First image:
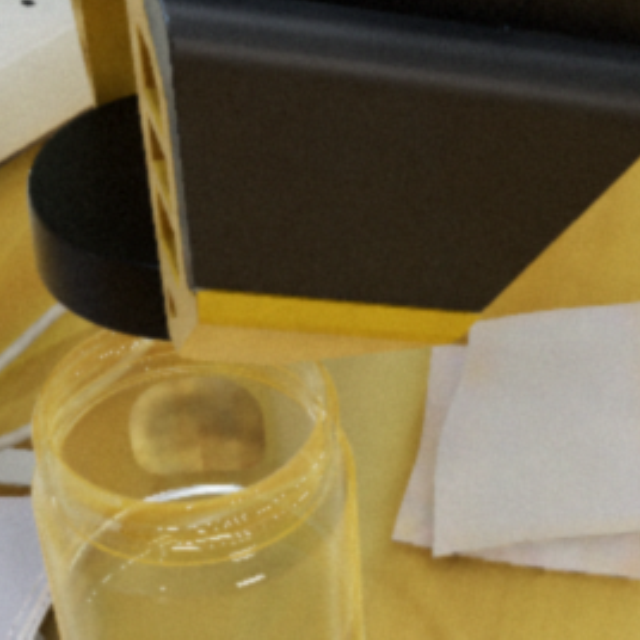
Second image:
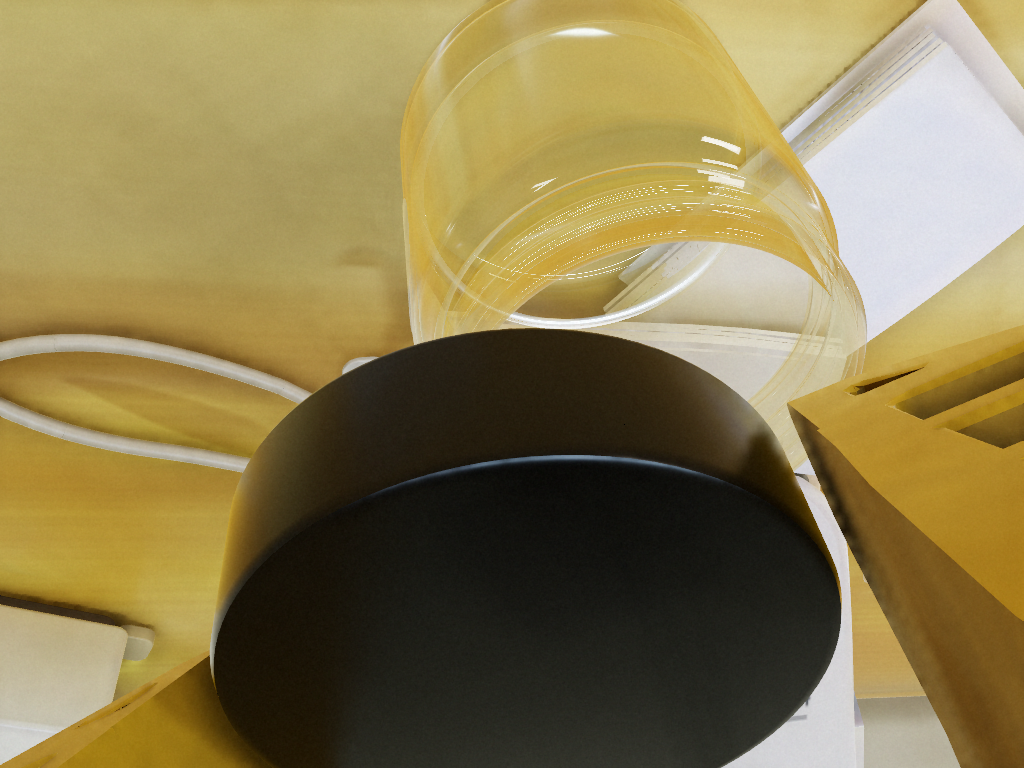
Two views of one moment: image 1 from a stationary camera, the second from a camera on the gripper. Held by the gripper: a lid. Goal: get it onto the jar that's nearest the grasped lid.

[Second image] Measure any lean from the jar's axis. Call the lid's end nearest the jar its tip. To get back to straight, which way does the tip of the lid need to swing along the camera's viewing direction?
Toward the camera

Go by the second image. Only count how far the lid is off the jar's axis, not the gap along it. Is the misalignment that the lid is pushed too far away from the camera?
No

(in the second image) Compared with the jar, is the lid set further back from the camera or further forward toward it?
Further forward

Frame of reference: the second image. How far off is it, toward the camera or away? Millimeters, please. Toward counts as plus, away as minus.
+4.4 mm

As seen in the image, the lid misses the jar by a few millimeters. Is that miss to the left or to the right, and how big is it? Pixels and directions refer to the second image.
To the left, 16.1 mm

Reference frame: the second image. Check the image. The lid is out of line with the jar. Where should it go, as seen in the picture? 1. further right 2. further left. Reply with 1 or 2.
1

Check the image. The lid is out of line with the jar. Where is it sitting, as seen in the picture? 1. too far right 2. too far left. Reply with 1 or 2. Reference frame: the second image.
2
